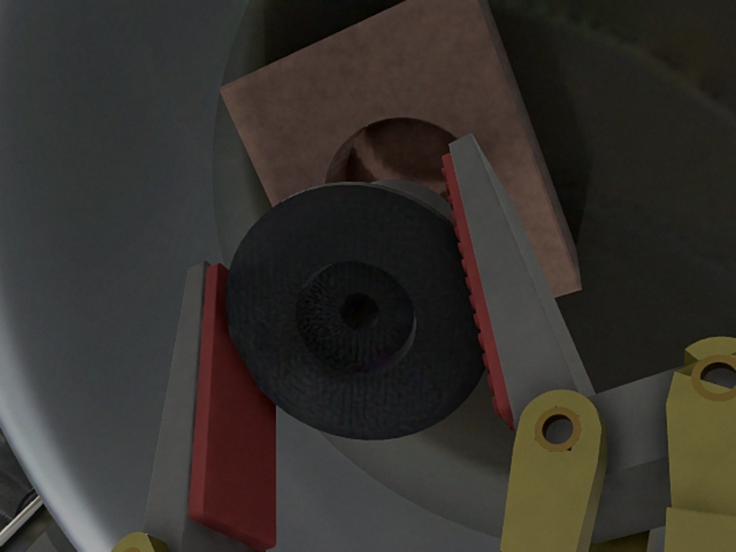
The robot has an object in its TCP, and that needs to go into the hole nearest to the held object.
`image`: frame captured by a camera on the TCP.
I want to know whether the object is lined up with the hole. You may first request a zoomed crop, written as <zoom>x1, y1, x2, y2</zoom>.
<zoom>190, 50, 570, 430</zoom>
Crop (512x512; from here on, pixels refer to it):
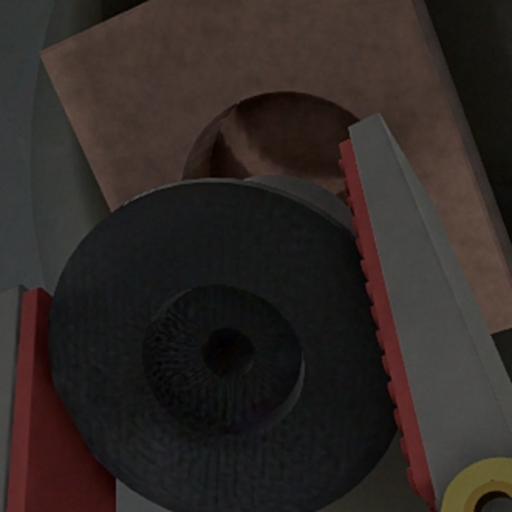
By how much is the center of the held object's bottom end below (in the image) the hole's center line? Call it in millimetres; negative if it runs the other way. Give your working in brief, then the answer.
Leading end at (276, 271), hole at (286, 203)
Gap along the axis ≈ 13.0 mm
Pushed straight in, it lands at (288, 251)
Its miss has a component of 48.1 px down in the image
Scale that way ≈ 4.94 px/mm
Offset = 48.1 / 4.94 = 9.7 mm
So: +9.7
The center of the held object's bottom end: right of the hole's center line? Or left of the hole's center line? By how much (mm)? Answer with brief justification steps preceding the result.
Leading end at (276, 271), hole at (286, 203)
Gap along the axis ≈ 13.0 mm
Pushed straight in, it lands at (288, 251)
Its miss has a component of 2.8 px right
Scale that way ≈ 5.04 px/mm
Offset = 2.8 / 5.04 = 0.6 mm
So: 0.6 mm right
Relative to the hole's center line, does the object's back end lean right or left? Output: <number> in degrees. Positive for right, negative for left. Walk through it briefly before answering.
Leading end at (276, 271)
30 mm back along its center line: (243, 327)
If it were straight, that would be at (242, 328)
The difference has a component of 1.0 px right
At about 6.22 px/mm, that's 1.0 / 6.22 = 0.2 mm
Its back end leans asin(0.2 / 30) = 0° that way
So: 0
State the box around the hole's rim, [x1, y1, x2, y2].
[180, 91, 397, 306]
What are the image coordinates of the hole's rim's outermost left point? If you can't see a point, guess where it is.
(180, 197)
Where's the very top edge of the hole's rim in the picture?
(288, 91)
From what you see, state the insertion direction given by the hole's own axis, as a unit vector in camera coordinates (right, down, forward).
[0.22, -0.33, 0.92]
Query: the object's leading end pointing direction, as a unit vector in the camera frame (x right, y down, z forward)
[0.21, -0.33, 0.92]
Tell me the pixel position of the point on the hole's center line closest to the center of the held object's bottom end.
(274, 220)
